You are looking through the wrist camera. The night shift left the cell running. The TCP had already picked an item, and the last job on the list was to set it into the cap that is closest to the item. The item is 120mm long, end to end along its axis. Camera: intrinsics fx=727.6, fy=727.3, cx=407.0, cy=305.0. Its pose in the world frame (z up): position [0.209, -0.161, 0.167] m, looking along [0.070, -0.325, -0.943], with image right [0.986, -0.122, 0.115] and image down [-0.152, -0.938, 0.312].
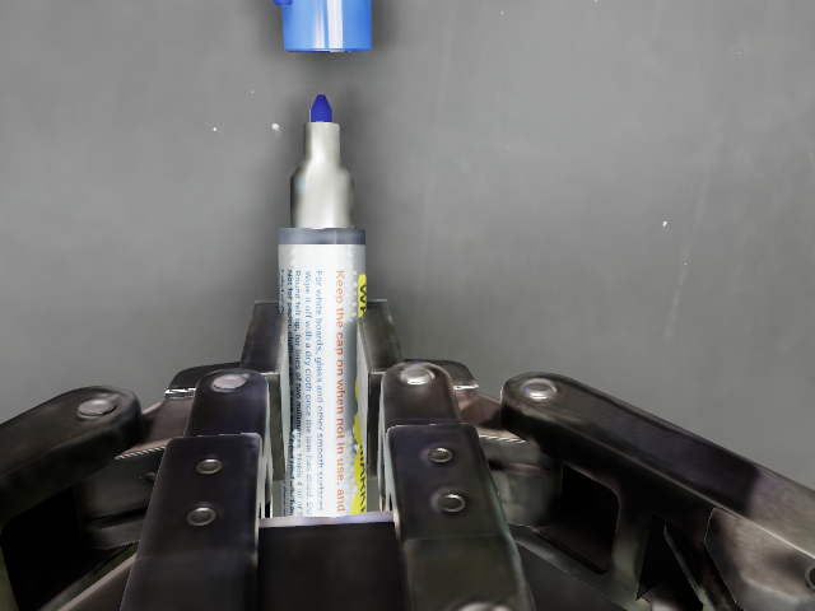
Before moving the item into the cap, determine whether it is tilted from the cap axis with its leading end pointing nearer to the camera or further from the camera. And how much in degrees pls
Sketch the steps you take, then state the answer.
If it were straight, the item would be seen about 92° from end-on
It's seen about 78° from end-on
Its back end leans 92 - 78 = 14° nearer to the camera, so its leading end points further from the camera
Final answer: Further, 14°

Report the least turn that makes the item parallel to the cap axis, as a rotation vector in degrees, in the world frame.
[14, -2, 2]

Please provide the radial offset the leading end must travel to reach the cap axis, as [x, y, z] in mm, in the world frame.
[1.8, -0.2, -2.1]

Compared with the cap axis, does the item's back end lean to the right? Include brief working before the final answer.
Leading end at (321, 93)
50 mm back along its center line: (323, 338)
If it were straight, that would be at (330, 324)
The difference has a component of 7.8 px to the left
At about 4.65 px/mm, that's 7.8 / 4.65 = 1.7 mm
Its back end leans asin(1.7 / 50) = 2° that way, so its leading end points to the right
Final answer: No

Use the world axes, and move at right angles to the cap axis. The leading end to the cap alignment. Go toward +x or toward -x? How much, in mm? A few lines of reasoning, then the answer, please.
Move to the right ≈ 1.8 mm, along [0.99, -0.12, 0.01]
Move further from the camera ≈ 2.1 mm, along [0.01, 0.00, -1.00]
x: 1.8 × 0.99 + 2.1 × 0.01 = 1.8 mm
Final answer: +x, 1.8 mm

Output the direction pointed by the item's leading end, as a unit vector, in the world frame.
[0.15, 0.96, -0.24]

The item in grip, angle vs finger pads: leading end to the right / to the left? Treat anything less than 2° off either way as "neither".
neither
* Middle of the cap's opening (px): (328, 51)
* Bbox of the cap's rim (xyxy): [295, 50, 360, 51]
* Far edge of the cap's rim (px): (328, 51)
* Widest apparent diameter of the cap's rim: 65 px
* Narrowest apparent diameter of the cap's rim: 1 px
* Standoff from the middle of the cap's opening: 8.2 mm
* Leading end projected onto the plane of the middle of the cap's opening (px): (319, 50)
